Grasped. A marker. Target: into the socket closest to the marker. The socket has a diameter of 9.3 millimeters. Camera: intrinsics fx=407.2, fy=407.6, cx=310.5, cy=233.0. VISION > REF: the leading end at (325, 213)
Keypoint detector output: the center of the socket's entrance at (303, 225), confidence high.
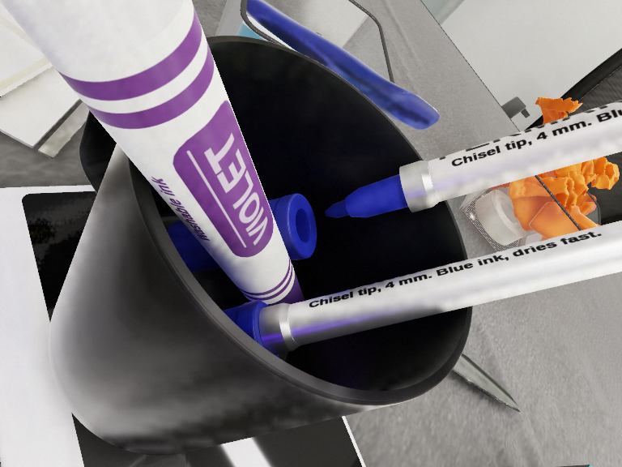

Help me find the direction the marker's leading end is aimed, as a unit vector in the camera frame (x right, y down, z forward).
[-0.89, 0.24, 0.39]
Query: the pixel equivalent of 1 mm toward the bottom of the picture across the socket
3.5
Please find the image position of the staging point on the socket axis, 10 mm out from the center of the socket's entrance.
(335, 220)
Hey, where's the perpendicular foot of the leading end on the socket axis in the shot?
(329, 221)
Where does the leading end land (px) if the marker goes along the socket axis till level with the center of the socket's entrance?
(299, 218)
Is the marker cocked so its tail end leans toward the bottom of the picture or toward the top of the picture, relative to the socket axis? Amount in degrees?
Up, 6°
